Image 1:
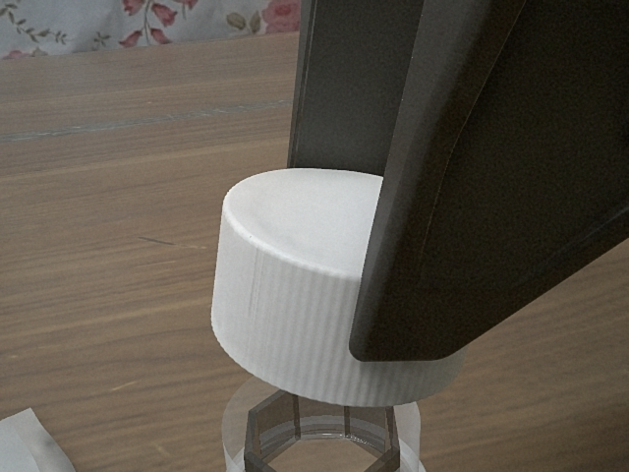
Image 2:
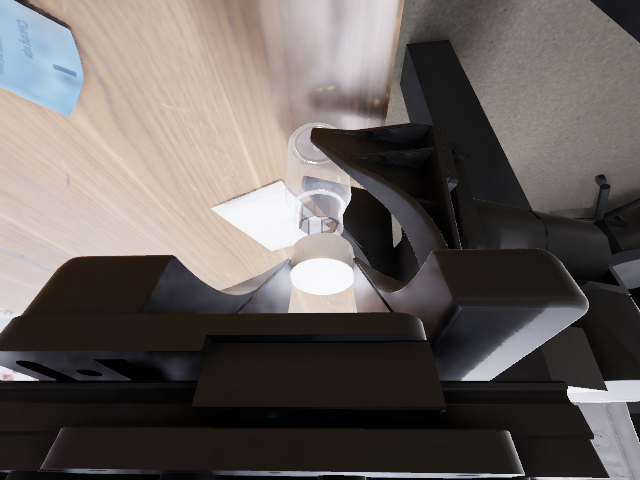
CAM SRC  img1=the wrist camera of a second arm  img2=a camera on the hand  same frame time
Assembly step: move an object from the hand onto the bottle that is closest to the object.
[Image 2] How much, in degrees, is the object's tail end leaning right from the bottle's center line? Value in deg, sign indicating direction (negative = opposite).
-1

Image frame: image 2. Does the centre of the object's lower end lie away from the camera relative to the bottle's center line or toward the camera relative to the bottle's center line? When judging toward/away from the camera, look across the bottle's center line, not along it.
toward

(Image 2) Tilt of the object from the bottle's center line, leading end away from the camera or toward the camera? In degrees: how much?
away, 11 degrees

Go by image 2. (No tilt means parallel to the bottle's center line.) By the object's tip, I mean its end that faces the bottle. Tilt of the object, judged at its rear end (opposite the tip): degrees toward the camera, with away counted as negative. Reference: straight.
11°
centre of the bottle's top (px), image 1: x=321, y=428
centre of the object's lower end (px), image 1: x=338, y=326
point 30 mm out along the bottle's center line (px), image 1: x=313, y=269
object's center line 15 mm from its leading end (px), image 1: x=356, y=233
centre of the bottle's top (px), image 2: x=318, y=226
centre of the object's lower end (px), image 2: x=322, y=253
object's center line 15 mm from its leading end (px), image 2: x=322, y=274
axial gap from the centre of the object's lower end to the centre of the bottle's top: 21.2 mm
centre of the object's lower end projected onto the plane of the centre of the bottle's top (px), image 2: x=321, y=223
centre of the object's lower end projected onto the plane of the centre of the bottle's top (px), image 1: x=341, y=435
